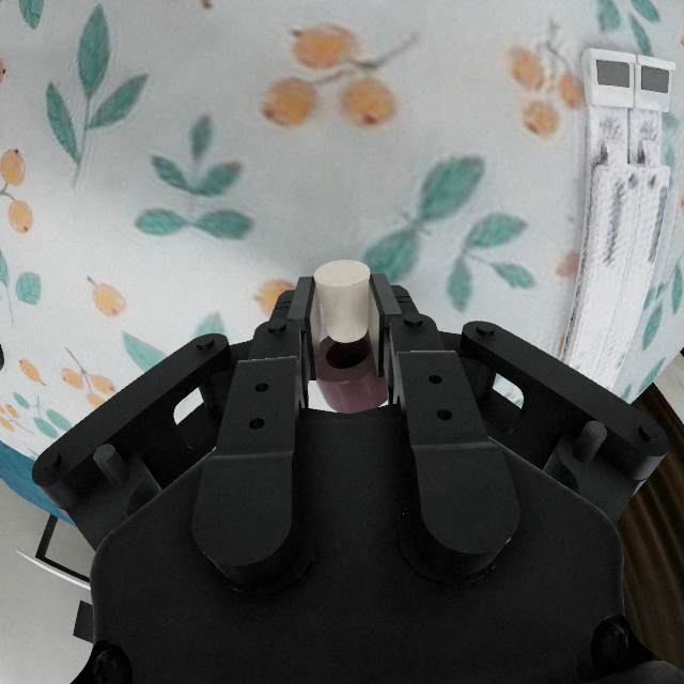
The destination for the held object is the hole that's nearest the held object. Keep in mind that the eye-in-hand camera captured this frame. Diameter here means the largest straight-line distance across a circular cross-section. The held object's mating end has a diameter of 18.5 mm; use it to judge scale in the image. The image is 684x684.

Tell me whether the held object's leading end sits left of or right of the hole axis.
right
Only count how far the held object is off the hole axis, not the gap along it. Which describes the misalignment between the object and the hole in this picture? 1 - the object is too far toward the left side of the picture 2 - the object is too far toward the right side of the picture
2
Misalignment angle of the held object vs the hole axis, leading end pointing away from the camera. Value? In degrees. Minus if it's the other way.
4
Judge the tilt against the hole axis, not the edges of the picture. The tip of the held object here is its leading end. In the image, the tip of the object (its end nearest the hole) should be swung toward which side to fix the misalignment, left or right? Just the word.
right
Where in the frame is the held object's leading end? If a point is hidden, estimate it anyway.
(347,330)
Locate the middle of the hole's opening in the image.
(347,352)
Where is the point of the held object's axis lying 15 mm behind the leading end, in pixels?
(344,299)
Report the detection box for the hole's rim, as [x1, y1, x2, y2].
[325, 337, 370, 368]
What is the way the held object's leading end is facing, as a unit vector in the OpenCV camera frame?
[0.09, 0.77, 0.64]
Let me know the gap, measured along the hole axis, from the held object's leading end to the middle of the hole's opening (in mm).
10.0
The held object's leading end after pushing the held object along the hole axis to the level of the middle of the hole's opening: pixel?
(353,349)
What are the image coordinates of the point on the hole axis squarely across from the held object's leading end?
(341,333)
